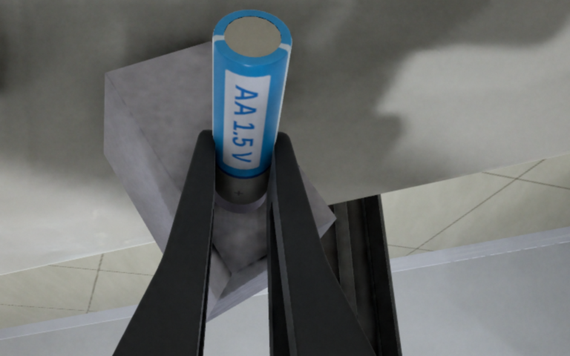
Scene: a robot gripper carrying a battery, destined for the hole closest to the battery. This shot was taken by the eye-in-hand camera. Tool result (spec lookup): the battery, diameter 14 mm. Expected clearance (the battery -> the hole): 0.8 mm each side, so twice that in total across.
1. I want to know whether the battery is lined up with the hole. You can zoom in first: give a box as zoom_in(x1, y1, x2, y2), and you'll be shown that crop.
zoom_in(90, 0, 370, 280)
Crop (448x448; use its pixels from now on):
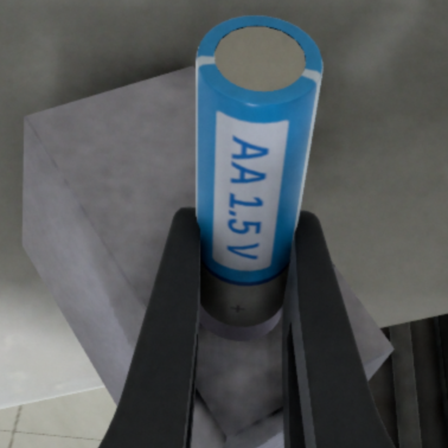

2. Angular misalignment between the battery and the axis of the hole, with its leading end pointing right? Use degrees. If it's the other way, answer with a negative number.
10

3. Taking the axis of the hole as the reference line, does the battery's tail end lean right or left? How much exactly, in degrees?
left, 10 degrees

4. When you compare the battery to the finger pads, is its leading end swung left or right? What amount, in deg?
0 degrees
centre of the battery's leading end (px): (241, 293)
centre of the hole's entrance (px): (236, 297)
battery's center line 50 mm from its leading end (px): (260, 57)
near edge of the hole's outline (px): (219, 336)
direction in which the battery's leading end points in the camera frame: [-0.11, 0.53, 0.84]
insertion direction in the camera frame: [-0.28, 0.49, 0.83]
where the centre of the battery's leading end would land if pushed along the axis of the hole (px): (234, 308)
